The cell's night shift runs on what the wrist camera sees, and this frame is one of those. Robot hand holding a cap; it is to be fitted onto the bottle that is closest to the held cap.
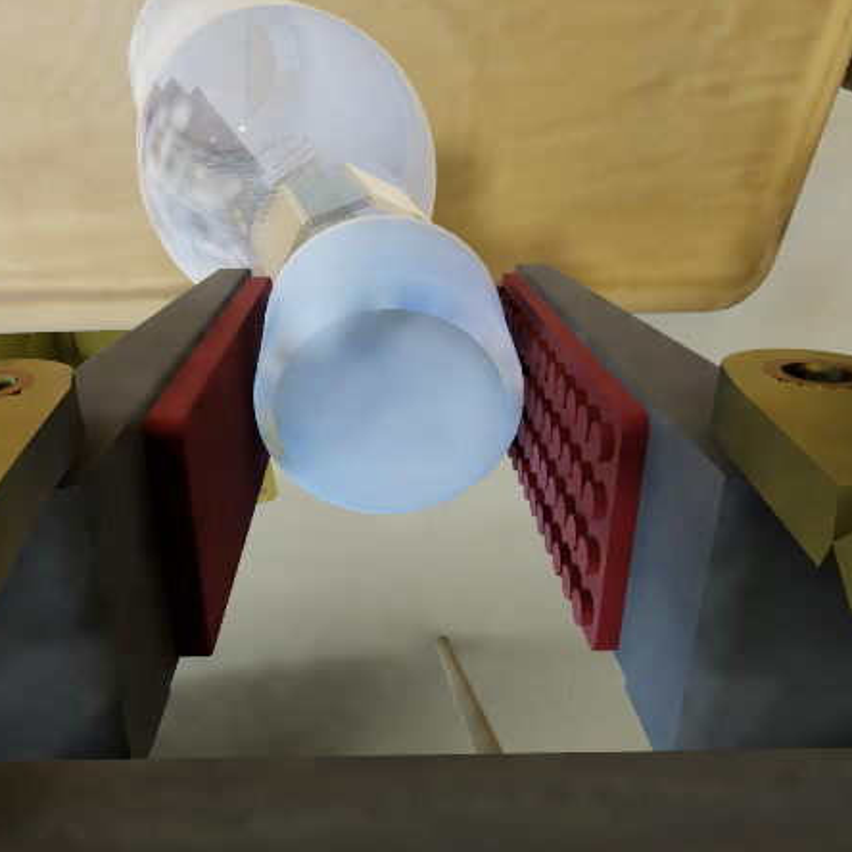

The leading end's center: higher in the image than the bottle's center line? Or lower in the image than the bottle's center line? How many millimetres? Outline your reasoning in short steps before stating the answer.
Leading end at (383, 328), bottle at (364, 287)
Gap along the axis ≈ 10.2 mm
Pushed straight on, it lands at (365, 298)
Its miss has a component of 11.8 px down in the image
Scale that way ≈ 6.41 px/mm
Offset = 11.8 / 6.41 = 1.8 mm
Answer: Lower, 1.8 mm
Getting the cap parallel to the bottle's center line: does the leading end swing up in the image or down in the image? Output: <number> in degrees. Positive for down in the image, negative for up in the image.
1
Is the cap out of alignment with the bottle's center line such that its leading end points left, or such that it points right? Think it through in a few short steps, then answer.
Leading end at (383, 328)
20 mm back along its center line: (389, 404)
If it were straight, that would be at (428, 400)
The difference has a component of 38.3 px left
At about 8.34 px/mm, that's 38.3 / 8.34 = 4.6 mm
Its rear end leans asin(4.6 / 20) = 13° that way, so its leading end points right
Answer: Right
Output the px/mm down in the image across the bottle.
6.5
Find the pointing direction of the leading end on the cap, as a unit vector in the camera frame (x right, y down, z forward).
[-0.02, -0.58, 0.81]
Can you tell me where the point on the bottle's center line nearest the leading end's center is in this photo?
(382, 315)
